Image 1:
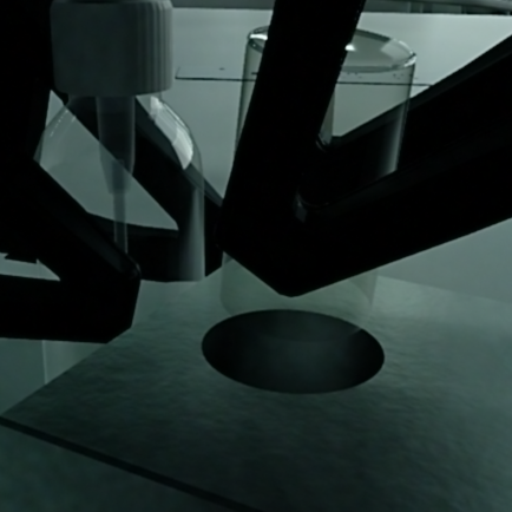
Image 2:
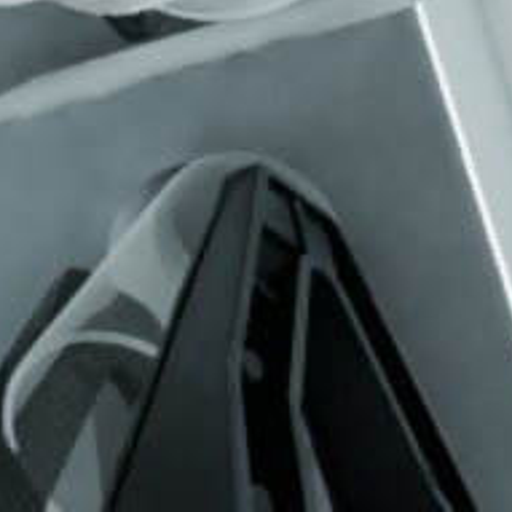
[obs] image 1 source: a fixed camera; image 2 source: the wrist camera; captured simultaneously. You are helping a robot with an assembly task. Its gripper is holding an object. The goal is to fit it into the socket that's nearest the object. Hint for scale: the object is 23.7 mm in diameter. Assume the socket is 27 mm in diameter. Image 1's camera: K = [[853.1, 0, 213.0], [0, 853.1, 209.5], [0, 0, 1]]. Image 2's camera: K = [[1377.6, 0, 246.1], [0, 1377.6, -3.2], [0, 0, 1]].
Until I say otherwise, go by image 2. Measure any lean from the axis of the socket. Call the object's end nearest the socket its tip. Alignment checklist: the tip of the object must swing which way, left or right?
left
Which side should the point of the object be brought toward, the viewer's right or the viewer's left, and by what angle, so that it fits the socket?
The viewer's left, 2°
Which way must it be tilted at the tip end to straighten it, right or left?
left
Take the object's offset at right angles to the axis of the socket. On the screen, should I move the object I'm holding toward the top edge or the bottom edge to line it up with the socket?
bottom
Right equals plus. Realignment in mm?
-5.9 mm
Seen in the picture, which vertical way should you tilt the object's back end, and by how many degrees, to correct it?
Up, 8°
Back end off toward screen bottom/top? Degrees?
Toward screen bottom, 8°
